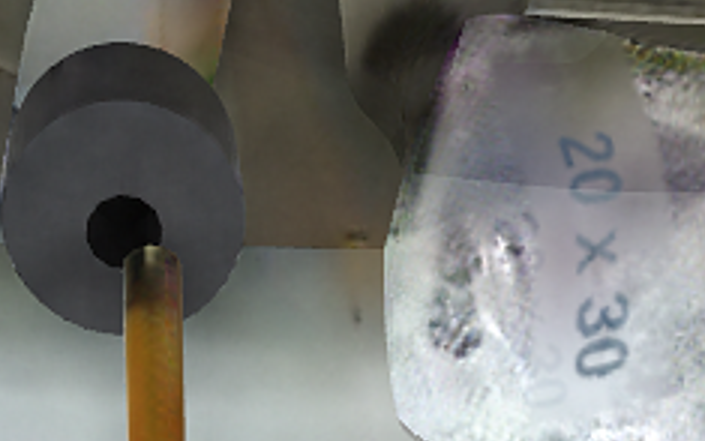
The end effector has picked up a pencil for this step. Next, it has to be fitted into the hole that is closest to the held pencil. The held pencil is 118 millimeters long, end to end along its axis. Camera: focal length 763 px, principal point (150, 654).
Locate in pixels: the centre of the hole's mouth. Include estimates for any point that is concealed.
(124, 233)
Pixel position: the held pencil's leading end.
(151, 262)
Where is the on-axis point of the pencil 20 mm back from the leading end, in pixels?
(153, 350)
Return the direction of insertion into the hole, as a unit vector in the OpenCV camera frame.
[-0.02, -0.87, 0.49]
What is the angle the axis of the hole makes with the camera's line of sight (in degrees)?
32
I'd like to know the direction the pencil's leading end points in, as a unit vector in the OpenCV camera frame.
[-0.02, -0.97, 0.23]
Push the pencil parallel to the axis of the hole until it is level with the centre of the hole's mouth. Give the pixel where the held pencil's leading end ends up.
(150, 235)
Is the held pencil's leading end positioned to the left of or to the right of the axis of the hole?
Right
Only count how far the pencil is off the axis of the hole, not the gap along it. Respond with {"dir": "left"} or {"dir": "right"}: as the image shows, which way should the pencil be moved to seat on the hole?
{"dir": "left"}
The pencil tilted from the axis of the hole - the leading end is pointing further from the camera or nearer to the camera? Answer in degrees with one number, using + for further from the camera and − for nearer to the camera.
-16
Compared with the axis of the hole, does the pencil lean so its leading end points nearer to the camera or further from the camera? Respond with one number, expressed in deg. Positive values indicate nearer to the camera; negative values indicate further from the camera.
16
